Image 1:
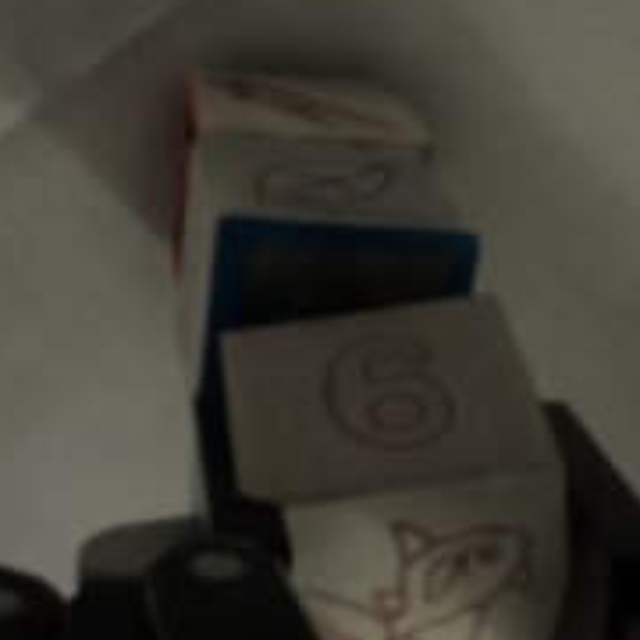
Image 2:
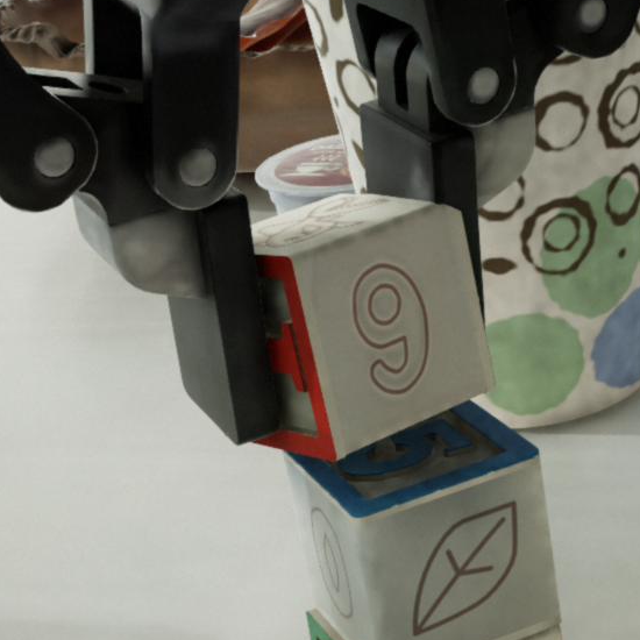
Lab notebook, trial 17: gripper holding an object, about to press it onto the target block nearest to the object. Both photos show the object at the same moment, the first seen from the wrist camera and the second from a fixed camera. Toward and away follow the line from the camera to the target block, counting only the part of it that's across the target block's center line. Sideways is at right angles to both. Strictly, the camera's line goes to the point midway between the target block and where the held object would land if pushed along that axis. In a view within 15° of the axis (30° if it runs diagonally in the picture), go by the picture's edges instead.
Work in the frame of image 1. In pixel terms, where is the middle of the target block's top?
(333, 343)
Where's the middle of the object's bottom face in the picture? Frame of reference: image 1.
(366, 415)
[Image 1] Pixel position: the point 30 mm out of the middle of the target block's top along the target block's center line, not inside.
(383, 480)
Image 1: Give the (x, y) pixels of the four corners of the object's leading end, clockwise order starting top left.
(217, 329), (493, 287), (505, 494), (252, 529)
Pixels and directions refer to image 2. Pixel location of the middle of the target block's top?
(405, 445)
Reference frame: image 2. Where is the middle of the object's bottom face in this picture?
(358, 413)
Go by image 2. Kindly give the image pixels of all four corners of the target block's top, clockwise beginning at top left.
(276, 441), (451, 383), (543, 450), (353, 516)
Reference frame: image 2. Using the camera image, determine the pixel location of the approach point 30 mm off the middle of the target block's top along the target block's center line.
(376, 256)
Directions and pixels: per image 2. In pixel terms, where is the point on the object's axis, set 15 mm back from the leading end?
(336, 318)
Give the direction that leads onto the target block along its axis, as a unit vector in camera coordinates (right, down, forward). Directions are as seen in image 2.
[0.16, 0.89, 0.43]
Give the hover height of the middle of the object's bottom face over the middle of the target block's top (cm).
0.39 cm
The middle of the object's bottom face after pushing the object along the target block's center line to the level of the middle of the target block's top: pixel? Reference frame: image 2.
(362, 437)
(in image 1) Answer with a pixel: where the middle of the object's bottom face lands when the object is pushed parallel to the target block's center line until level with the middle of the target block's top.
(360, 398)
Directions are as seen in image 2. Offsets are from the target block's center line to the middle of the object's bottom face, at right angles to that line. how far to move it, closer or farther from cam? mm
closer, 5.1 mm
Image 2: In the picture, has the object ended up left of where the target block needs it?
Yes
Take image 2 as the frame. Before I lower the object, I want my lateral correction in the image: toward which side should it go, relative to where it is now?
The right.
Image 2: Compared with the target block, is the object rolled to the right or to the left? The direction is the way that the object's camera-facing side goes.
Right
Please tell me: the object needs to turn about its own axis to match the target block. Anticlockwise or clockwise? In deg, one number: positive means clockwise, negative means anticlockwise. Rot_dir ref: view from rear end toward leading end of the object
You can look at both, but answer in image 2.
15
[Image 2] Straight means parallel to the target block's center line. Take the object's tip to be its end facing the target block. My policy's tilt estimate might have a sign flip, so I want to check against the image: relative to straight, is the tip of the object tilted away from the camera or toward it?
The tip is tilted toward the camera.
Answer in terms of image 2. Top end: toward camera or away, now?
away
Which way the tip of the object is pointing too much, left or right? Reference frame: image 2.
It points too much to the right.
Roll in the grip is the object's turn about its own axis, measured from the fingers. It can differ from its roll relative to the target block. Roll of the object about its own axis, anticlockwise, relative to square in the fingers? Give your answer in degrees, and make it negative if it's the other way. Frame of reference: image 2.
12
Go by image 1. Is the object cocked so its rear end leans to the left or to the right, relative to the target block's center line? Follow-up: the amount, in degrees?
Left, 4°
